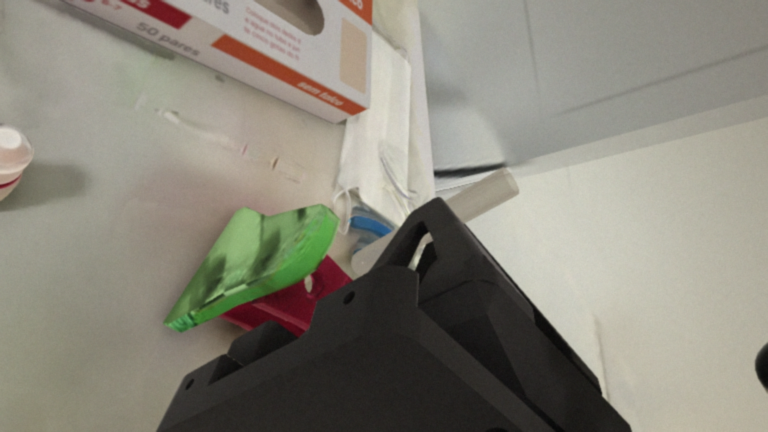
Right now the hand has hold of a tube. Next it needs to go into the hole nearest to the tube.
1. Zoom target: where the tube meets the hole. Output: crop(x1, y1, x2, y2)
crop(250, 210, 400, 360)
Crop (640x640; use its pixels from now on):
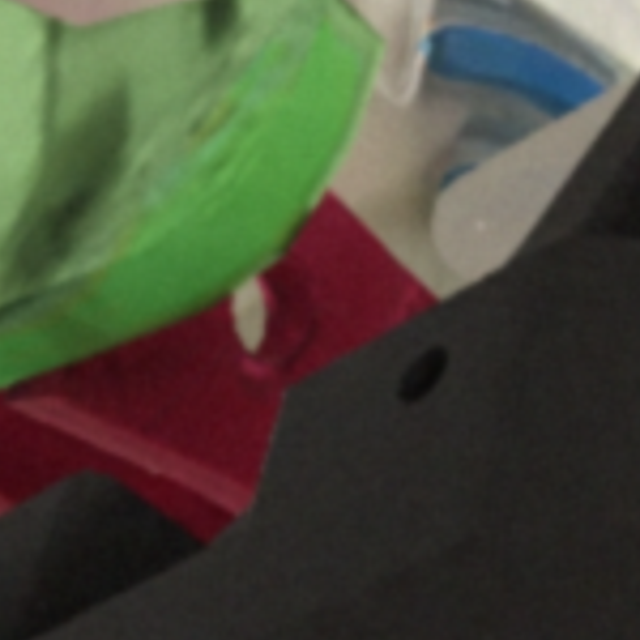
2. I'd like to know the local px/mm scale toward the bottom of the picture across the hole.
8.6
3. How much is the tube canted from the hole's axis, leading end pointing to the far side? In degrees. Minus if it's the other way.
-6
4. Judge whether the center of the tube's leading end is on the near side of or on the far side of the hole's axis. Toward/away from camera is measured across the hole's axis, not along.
Near side
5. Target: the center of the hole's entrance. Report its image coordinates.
(277, 304)
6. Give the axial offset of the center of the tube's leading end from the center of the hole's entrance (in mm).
37.0 mm
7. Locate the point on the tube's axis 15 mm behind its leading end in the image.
(558, 185)
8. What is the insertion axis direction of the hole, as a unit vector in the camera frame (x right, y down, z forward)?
[-0.76, 0.18, 0.62]
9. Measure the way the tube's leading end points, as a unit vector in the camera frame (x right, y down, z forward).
[-0.75, 0.46, 0.48]
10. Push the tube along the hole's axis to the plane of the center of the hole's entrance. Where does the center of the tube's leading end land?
(210, 284)
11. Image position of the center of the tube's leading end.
(447, 247)
